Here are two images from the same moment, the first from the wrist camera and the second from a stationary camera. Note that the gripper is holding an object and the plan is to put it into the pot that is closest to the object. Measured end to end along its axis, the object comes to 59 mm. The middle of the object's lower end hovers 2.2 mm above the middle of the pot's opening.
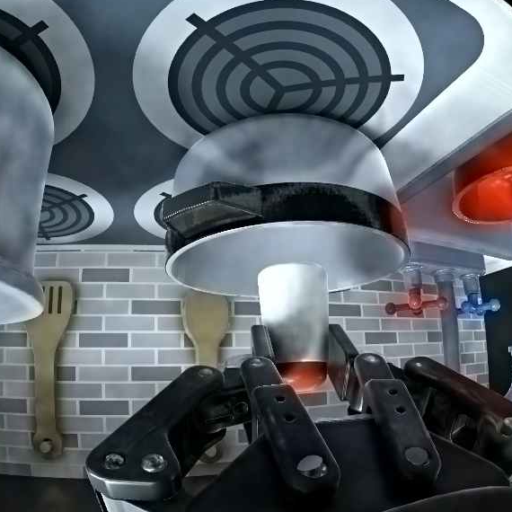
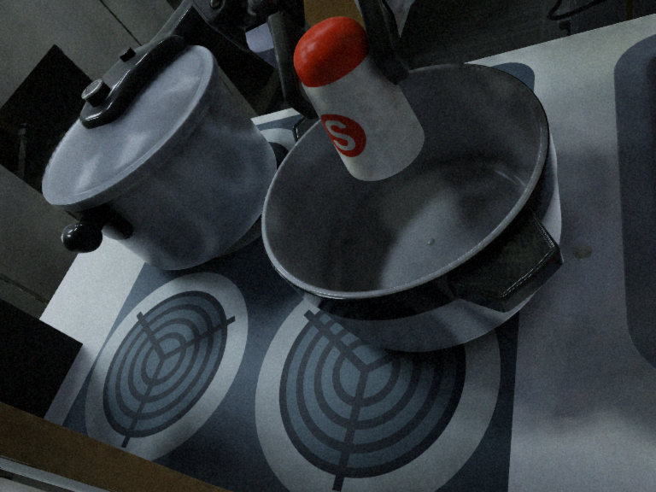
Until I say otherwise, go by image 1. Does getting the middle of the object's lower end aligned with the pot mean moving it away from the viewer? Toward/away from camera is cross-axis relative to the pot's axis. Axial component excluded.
Yes
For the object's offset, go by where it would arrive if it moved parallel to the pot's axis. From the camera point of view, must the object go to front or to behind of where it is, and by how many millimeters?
To behind, 5 mm
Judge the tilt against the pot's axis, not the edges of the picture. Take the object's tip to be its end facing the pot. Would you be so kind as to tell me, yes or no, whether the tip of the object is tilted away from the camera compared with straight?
Yes
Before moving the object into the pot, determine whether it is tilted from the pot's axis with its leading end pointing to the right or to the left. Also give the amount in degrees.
0°
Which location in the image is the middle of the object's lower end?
(292, 272)
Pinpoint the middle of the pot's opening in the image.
(288, 271)
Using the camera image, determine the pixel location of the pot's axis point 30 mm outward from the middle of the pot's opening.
(291, 329)
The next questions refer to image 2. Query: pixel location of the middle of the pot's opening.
(386, 166)
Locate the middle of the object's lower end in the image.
(386, 153)
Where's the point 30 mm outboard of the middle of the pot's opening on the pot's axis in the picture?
(355, 112)
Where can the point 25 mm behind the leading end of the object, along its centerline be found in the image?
(360, 105)
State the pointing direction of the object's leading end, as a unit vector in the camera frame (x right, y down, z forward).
[0.48, 0.61, 0.63]
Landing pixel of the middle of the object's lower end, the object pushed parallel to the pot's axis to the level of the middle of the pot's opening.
(388, 156)
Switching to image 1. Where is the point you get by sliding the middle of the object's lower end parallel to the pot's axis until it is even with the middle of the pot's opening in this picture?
(292, 268)
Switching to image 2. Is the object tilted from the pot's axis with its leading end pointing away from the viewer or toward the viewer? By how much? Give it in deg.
4° toward
